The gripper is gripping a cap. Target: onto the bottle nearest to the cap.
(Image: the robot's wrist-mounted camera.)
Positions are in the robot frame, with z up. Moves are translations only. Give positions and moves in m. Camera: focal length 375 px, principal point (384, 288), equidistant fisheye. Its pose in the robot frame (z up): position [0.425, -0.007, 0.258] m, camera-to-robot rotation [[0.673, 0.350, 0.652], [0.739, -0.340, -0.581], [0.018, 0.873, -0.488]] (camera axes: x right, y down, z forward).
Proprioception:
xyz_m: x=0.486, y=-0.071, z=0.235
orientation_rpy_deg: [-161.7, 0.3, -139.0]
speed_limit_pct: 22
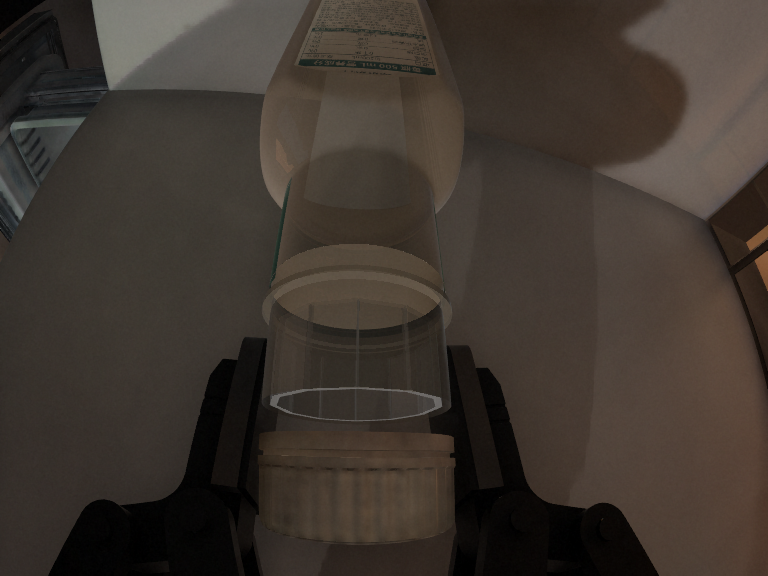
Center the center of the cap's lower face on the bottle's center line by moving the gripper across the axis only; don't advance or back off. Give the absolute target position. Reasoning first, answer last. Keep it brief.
Now at x=0.486, y=-0.071, z=0.235
Move by x=-0.004, y=0.004, z=0.000
x: 0.486 - 0.004 = 0.482
y: -0.071 + 0.004 = -0.067
z: 0.235 + 0.000 = 0.235
=> x=0.482, y=-0.067, z=0.235
